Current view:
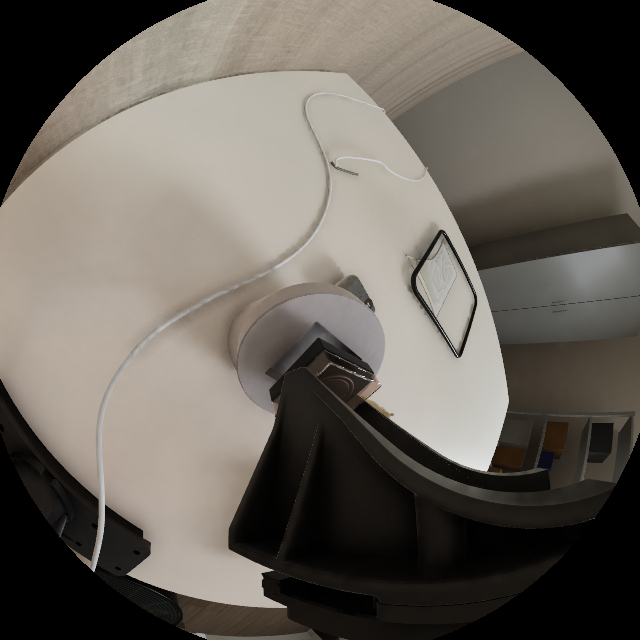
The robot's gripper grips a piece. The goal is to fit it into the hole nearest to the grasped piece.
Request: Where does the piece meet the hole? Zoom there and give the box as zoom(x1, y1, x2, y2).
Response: zoom(220, 310, 380, 470)
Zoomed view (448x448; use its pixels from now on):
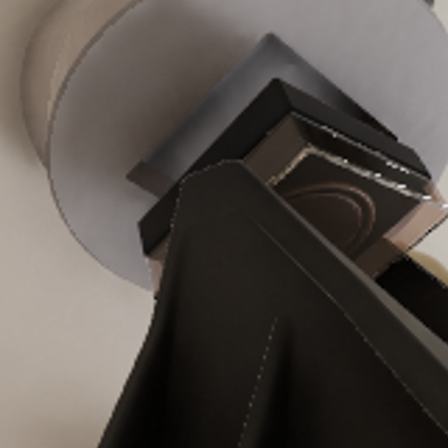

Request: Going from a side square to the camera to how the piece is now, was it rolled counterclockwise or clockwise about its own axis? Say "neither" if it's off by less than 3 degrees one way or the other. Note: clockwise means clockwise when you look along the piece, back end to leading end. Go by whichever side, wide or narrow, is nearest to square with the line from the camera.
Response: Counterclockwise

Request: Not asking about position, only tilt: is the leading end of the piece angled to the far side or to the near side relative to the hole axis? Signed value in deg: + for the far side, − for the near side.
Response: -9

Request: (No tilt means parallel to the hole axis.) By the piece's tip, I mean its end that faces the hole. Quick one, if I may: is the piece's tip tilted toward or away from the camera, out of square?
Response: Toward

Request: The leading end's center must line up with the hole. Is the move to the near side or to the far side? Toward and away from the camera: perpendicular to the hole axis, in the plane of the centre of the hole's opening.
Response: Far side

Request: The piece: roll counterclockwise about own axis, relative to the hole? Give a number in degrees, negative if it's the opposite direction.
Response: 6

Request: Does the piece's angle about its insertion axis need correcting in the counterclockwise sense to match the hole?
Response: No.

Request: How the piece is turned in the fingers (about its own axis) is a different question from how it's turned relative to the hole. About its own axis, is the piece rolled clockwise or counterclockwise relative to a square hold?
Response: Counterclockwise

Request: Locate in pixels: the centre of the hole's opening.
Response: (268, 159)

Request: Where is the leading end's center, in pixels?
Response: (280, 186)

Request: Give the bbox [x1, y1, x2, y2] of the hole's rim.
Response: [124, 30, 400, 259]

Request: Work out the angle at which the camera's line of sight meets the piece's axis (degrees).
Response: 52

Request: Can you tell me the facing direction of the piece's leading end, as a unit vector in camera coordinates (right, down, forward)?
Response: [-0.30, -0.55, 0.78]

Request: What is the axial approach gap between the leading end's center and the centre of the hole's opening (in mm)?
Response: 11.2

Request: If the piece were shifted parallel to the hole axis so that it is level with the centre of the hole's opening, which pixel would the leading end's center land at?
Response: (267, 153)
